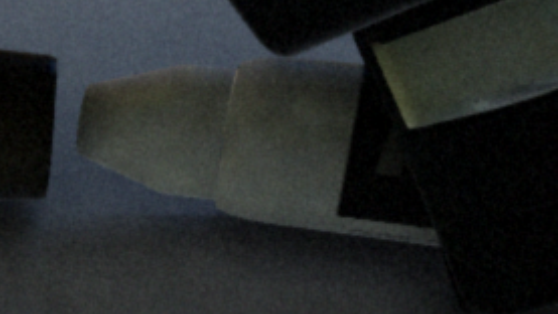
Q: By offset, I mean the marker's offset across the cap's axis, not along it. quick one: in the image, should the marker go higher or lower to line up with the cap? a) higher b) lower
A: b
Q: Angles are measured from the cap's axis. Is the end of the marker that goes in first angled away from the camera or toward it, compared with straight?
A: away
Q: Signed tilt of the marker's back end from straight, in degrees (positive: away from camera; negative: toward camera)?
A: -9°
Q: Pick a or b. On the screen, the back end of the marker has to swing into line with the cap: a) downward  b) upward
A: b
